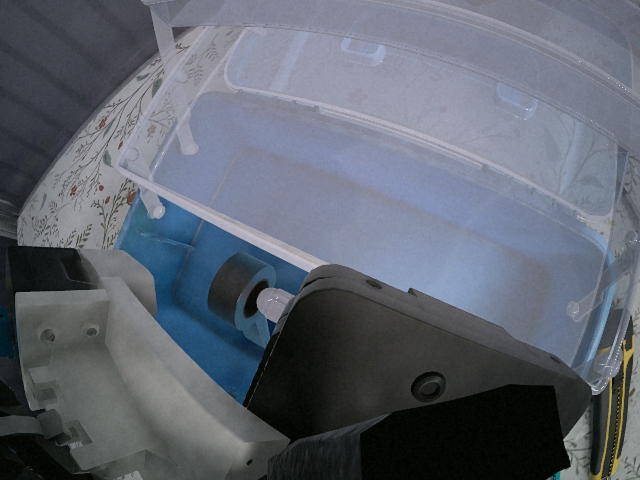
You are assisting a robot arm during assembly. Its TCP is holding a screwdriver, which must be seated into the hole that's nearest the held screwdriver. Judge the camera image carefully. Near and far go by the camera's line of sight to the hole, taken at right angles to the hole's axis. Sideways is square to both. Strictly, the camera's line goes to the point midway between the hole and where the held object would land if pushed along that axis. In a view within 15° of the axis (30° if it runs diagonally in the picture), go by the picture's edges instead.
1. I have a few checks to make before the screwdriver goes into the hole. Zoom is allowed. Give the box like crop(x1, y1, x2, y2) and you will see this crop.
crop(220, 240, 320, 340)
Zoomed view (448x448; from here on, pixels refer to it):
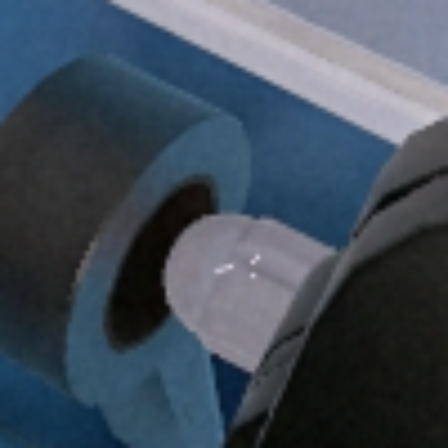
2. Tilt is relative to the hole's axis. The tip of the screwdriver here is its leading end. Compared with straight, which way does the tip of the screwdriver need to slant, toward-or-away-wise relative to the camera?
Away from the camera
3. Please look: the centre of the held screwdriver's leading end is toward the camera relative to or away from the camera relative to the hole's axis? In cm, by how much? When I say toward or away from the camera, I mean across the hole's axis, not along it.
toward, 0.35 cm
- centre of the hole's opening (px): (163, 263)
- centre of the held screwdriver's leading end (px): (173, 249)
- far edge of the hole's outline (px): (192, 278)
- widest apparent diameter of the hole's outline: 179 px
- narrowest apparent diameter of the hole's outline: 68 px
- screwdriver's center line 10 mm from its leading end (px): (252, 290)
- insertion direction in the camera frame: [-0.88, -0.38, 0.28]
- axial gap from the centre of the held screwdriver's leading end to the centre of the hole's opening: 0.17 cm
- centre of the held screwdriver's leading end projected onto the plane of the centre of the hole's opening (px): (161, 243)
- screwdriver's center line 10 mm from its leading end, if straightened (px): (248, 290)
